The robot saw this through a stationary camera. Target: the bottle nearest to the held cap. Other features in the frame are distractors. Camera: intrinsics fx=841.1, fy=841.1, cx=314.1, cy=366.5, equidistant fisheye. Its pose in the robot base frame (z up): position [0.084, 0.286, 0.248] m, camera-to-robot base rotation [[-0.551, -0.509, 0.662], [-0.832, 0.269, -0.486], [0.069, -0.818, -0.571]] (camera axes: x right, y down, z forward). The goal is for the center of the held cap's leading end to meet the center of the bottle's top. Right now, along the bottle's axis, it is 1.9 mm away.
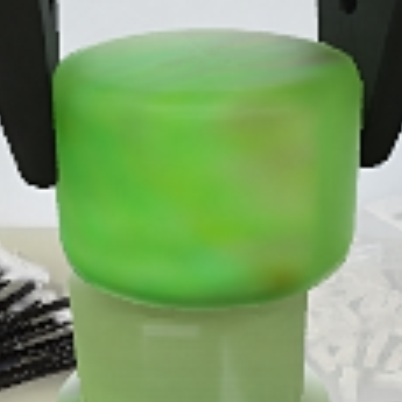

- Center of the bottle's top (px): [188, 271]
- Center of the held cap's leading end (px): [207, 236]
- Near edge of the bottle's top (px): [187, 338]
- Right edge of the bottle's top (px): [309, 270]
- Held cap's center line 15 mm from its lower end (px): [206, 96]
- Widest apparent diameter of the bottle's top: 240 px
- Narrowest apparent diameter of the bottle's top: 117 px
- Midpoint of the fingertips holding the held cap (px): [202, 156]
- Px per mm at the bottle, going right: 10.0
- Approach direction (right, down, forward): [-0.07, 0.82, 0.57]
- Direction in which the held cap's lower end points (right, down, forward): [-0.05, 0.82, 0.57]
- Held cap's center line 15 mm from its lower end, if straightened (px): [209, 96]
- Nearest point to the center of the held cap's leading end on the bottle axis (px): [188, 254]
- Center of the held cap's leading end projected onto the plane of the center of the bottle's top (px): [207, 252]
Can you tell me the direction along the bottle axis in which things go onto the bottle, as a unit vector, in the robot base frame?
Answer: [0.00, 0.00, -1.00]
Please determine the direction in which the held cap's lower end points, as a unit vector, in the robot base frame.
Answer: [-0.01, -0.02, -1.00]
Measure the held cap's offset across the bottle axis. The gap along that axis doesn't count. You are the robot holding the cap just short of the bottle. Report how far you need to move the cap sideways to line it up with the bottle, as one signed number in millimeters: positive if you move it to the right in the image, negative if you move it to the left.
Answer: -1.9 mm
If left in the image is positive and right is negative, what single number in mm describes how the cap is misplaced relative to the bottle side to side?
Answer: -1.9 mm
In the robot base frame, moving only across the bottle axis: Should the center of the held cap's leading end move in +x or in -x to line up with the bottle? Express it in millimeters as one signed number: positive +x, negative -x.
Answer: -2.8
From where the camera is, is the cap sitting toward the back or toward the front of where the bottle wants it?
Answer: back
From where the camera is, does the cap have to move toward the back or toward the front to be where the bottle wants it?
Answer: front
